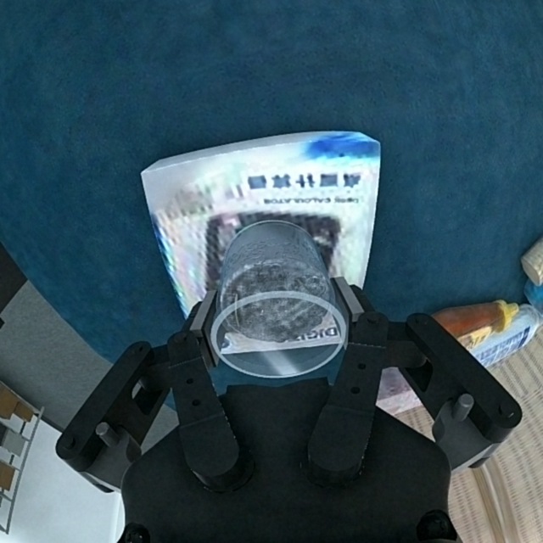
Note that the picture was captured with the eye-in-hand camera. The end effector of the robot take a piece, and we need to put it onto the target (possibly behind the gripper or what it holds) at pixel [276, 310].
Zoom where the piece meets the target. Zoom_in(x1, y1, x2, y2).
zoom_in(180, 180, 400, 400)
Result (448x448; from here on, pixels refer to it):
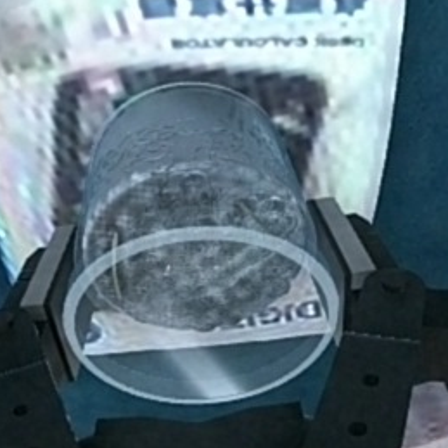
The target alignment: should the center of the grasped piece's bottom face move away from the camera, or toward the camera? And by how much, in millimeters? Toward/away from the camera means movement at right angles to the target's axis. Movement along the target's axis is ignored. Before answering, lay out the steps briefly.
Leading end at (200, 309), target at (196, 266)
Gap along the axis ≈ 11.4 mm
Pushed straight on, it lands at (197, 273)
Its miss has a component of 7.4 px away from the camera
Scale that way ≈ 3.02 px/mm
Offset = 7.4 / 3.02 = 2.5 mm
=> Toward, 2.5 mm
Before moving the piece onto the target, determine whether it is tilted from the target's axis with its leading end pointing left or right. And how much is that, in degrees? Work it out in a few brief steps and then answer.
Leading end at (200, 309)
10 mm back along its center line: (203, 345)
If it were straight, that would be at (204, 344)
The difference has a component of 1.2 px left
At about 4.78 px/mm, that's 1.2 / 4.78 = 0.3 mm
Its rear end leans asin(0.3 / 10) = 2° that way, so its leading end points right
=> Right, 2 deg
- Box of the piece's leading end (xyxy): [67, 204, 332, 381]
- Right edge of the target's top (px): (318, 253)
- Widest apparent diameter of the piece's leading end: 265 px
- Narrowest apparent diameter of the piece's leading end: 176 px
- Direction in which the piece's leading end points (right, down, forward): [-0.03, -0.59, 0.80]
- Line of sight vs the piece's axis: 49 deg
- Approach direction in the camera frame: [-0.05, -0.58, 0.81]
